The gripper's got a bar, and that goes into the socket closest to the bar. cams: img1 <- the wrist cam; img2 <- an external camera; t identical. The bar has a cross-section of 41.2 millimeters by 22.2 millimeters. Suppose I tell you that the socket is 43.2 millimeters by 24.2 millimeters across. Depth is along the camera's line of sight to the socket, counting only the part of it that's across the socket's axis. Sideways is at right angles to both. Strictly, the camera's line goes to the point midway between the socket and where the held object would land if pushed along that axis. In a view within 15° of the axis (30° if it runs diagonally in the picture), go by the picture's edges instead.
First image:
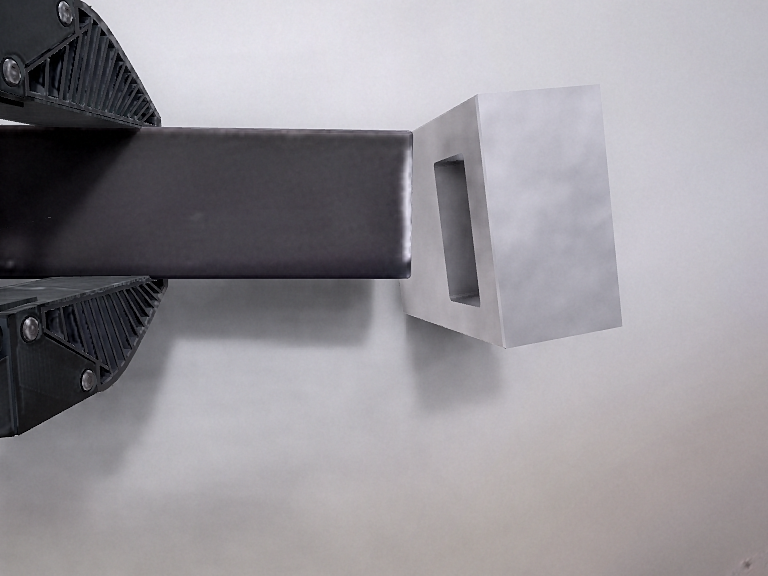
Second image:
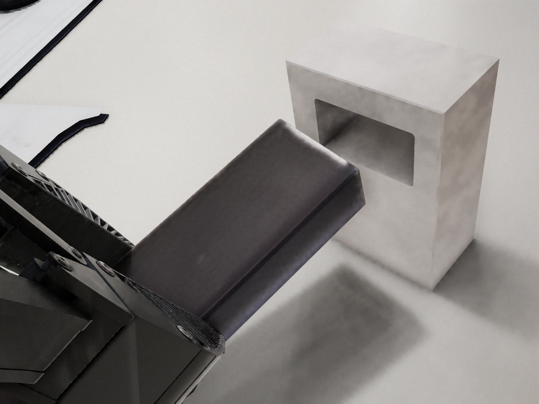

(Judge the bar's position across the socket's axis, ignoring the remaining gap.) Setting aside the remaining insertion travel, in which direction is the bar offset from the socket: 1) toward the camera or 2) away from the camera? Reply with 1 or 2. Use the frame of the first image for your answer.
2

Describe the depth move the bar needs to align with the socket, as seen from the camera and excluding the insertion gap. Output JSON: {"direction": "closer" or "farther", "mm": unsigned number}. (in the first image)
{"direction": "closer", "mm": 4.2}

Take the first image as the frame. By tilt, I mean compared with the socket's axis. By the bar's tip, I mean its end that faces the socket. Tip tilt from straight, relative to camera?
11° toward the camera.

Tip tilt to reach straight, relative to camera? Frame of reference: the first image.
11° away from the camera.

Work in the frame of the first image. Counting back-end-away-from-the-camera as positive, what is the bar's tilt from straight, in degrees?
11 degrees

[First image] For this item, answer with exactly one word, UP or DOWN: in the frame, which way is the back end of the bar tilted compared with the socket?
UP

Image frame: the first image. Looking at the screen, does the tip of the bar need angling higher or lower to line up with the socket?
Higher

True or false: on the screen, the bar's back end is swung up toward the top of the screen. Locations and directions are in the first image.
True

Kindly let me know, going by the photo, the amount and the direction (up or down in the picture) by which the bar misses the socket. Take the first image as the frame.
Up, 9.6 mm

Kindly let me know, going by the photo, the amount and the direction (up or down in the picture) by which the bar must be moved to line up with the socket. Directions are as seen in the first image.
Down, 9.6 mm
